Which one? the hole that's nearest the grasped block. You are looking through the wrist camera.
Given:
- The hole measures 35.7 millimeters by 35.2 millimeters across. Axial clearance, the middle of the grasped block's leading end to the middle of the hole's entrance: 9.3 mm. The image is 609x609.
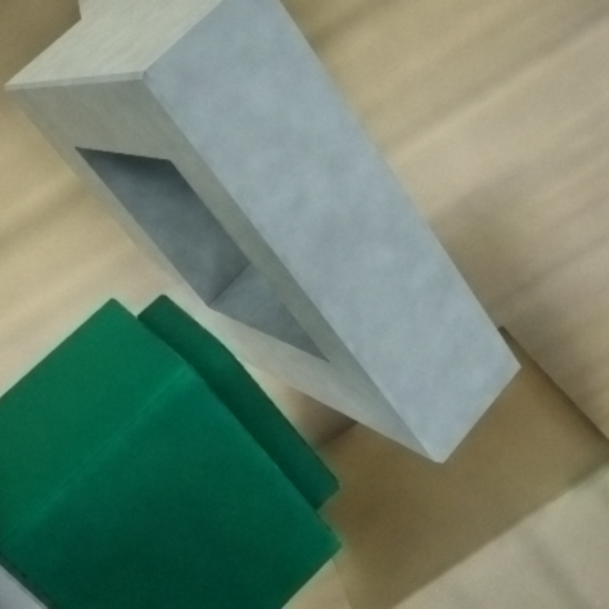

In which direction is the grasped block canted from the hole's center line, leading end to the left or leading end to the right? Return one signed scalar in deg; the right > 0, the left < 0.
+4
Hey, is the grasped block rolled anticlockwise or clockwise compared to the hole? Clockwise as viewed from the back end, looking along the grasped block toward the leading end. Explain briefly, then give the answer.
Across its leading end, its midline runs from (187, 312) to (303, 450)
Matched to the hole, that would run from (188, 313) to (301, 449)
So it's rolled about 2° anticlockwise
=> Anticlockwise
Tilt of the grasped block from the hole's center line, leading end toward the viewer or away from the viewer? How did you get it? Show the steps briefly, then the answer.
If it were straight, the grasped block would be seen about 81° from end-on
It's seen about 86° from end-on
Its back end leans 86 - 81 = 5° away from the viewer, so its leading end points toward the viewer
=> Toward
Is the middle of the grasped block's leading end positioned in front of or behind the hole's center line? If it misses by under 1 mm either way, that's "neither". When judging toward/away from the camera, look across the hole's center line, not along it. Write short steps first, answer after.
Leading end at (247, 384), hole at (193, 247)
Gap along the axis ≈ 9.3 mm
Pushed straight in, it lands at (294, 333)
Its miss has a component of 8.5 px toward the viewer
Scale that way ≈ 1.7 px/mm
Offset = 8.5 / 1.7 = 5.0 mm
=> In front
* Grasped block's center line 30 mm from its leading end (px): (71, 548)
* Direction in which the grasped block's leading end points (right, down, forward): [0.74, -0.65, 0.16]
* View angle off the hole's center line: 77°
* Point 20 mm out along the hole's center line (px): (90, 349)
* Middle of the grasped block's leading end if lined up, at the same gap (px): (146, 293)
